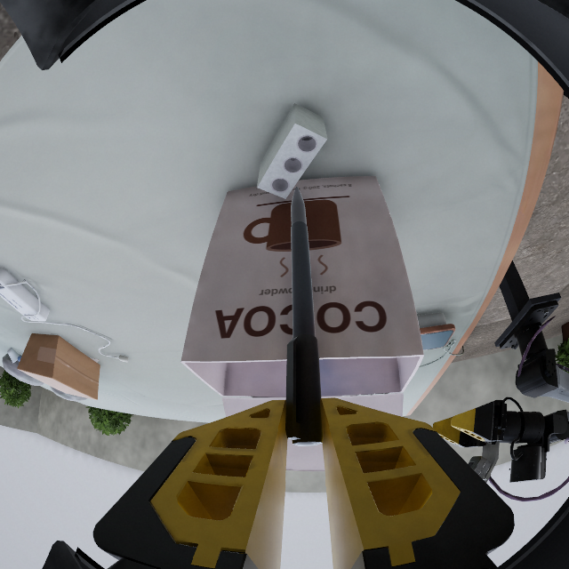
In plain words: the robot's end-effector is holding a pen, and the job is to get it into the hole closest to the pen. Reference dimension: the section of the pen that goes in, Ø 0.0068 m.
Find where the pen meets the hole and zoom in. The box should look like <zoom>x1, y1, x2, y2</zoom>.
<zoom>240, 140, 340, 240</zoom>
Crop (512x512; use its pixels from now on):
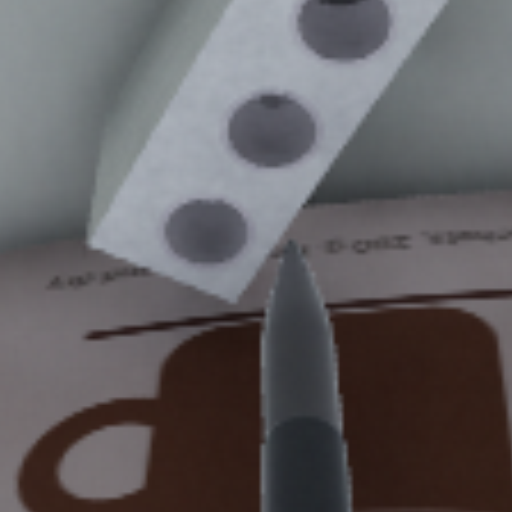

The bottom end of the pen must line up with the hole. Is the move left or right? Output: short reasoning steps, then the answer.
Leading end at (291, 240), hole at (271, 131)
Gap along the axis ≈ 21.7 mm
Pushed straight in, it lands at (290, 148)
Its miss has a component of 18.6 px right
Scale that way ≈ 7.45 px/mm
Offset = 18.6 / 7.45 = 2.5 mm
Final answer: Left

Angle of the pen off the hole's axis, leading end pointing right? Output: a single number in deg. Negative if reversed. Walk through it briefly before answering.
Leading end at (291, 240)
30 mm back along its center line: (299, 381)
If it were straight, that would be at (294, 400)
The difference has a component of 5.1 px right
At about 9.15 px/mm, that's 5.1 / 9.15 = 0.6 mm
Its rear end leans asin(0.6 / 30) = 1° that way, so its leading end points left
Final answer: -1

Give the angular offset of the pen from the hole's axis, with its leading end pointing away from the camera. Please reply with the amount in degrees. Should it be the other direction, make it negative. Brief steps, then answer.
Leading end at (291, 240)
30 mm back along its center line: (299, 381)
If it were straight, that would be at (294, 400)
The difference has a component of 17.8 px closer to the camera
At about 6.67 px/mm, that's 17.8 / 6.67 = 2.7 mm
Its rear end leans asin(2.7 / 30) = 5° that way, so its leading end points farther from the camera
Final answer: 5

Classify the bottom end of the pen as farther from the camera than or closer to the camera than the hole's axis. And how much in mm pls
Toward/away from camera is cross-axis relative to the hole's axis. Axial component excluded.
2.8 mm farther

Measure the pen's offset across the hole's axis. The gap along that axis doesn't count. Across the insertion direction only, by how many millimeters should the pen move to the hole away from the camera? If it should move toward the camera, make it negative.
-2.8 mm

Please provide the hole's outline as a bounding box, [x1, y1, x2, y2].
[227, 95, 316, 167]

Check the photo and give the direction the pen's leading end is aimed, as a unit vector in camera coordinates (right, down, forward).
[0.01, -0.77, 0.64]

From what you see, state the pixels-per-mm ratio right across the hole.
7.5

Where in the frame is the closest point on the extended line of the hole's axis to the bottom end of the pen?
(271, 223)
